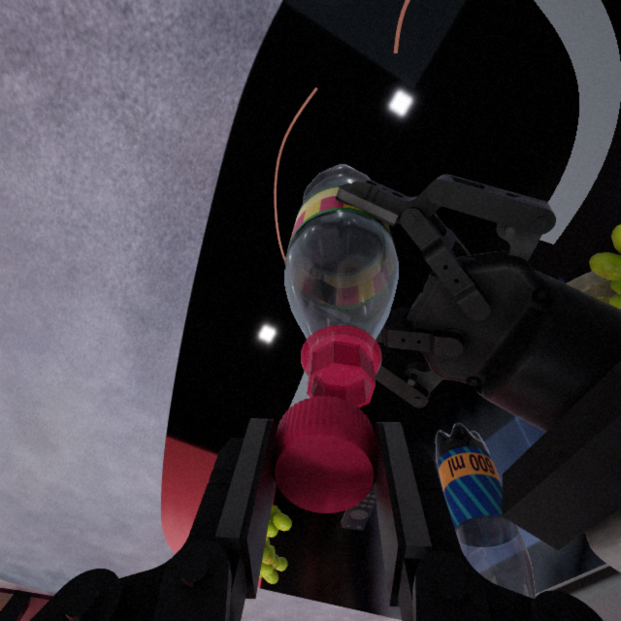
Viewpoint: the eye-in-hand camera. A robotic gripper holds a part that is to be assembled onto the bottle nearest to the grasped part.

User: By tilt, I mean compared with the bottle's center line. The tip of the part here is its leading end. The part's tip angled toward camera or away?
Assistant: away
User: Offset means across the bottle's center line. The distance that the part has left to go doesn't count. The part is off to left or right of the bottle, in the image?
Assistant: Left
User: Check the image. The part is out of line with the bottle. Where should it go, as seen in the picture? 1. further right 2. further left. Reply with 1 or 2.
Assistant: 1
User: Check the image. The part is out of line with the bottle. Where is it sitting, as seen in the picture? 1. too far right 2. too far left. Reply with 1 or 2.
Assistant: 2
